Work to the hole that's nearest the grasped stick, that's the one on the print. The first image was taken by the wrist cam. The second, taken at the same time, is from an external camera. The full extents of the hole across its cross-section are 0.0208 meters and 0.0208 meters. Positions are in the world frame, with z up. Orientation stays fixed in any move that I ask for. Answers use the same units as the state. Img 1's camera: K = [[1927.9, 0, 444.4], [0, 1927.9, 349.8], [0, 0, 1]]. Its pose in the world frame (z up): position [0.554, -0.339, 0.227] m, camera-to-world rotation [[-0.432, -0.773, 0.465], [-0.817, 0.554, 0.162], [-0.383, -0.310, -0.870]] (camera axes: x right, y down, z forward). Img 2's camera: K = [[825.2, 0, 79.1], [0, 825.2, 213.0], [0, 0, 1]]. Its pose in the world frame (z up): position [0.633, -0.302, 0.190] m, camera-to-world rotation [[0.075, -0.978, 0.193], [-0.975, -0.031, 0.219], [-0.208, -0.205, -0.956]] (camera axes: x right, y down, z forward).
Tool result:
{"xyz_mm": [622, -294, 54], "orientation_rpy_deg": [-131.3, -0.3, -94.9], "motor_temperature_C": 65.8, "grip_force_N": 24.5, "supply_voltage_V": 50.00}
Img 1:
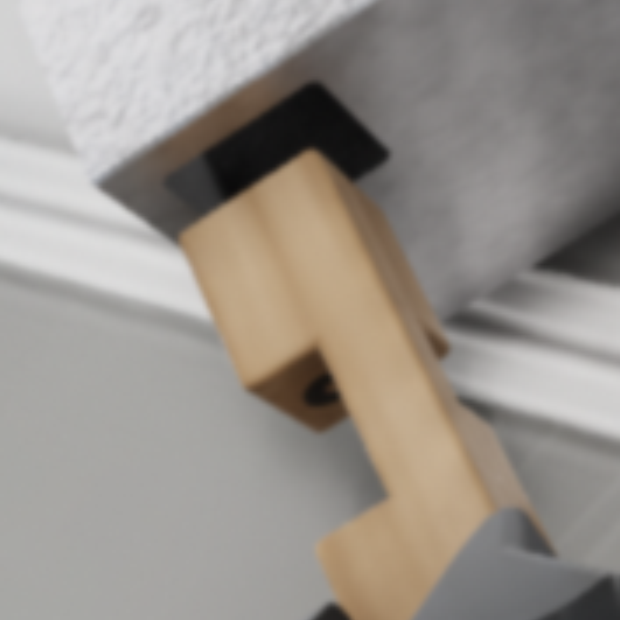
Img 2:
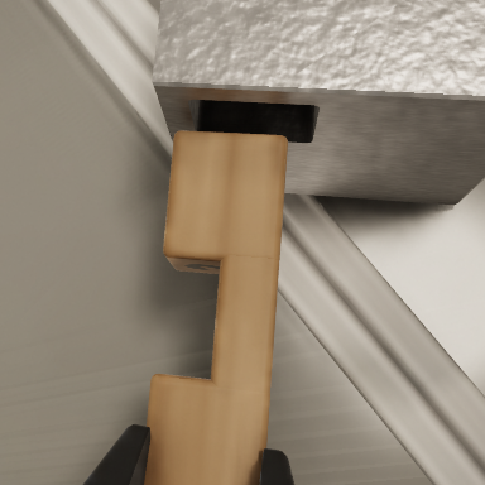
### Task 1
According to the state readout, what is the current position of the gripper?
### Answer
[622, -294, 54]

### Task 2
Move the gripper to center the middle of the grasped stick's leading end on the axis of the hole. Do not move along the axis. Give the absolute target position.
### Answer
[622, -297, 57]
